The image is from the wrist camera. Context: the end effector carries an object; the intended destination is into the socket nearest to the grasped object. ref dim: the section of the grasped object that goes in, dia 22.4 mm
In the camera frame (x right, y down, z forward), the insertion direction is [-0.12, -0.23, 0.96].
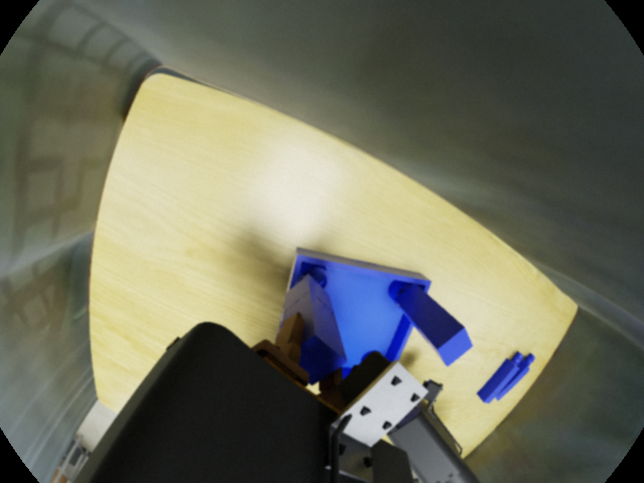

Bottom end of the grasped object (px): [306, 284]
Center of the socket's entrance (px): [315, 281]
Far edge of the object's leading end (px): [308, 293]
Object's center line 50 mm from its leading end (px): [308, 307]
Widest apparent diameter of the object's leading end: 20 px
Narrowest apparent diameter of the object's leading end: 18 px
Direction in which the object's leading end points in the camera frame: [-0.09, -0.23, 0.97]
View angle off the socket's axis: 23°
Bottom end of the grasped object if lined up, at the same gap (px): [315, 281]
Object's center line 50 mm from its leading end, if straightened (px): [310, 306]
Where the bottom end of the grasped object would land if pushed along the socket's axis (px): [306, 283]
